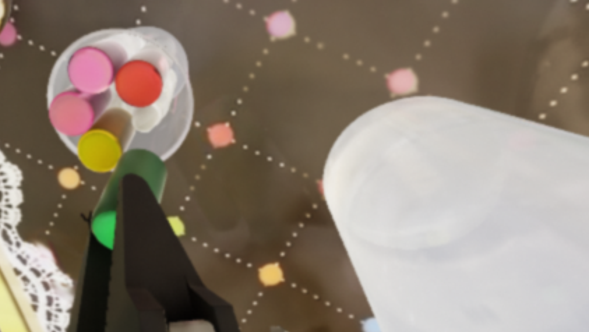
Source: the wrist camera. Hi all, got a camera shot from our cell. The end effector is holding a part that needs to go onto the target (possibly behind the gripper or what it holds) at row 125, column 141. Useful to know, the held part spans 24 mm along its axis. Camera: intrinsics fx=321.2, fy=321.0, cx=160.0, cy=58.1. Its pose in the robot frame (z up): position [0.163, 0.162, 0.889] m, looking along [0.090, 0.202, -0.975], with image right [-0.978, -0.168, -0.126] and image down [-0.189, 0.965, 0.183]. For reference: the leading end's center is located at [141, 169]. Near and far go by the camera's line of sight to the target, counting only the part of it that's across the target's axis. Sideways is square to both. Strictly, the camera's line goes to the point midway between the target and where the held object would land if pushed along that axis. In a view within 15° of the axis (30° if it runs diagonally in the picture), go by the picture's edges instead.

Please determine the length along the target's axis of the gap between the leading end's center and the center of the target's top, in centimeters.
1.5 cm
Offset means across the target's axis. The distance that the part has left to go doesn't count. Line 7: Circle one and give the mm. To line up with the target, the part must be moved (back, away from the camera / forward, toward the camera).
Forward, toward the camera, 7 mm
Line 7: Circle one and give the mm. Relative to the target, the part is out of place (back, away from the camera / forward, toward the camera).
Back, away from the camera, 7 mm
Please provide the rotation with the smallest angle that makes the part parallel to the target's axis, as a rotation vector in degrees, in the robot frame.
[12, -2, 0]
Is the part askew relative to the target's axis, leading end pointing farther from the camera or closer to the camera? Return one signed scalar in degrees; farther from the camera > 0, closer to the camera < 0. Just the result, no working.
-12.2
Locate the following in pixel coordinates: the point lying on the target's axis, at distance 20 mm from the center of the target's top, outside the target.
[129, 150]
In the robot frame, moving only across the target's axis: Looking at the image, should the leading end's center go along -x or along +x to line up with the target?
+x
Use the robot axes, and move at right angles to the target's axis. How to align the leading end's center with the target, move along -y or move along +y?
-y
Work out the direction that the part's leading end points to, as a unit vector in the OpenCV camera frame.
[0.19, -0.37, 0.91]
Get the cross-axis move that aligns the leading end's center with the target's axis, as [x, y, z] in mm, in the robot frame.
[4.3, -8.2, 0.0]
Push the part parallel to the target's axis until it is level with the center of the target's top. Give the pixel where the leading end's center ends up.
[149, 148]
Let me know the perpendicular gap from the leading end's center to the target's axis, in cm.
0.9 cm
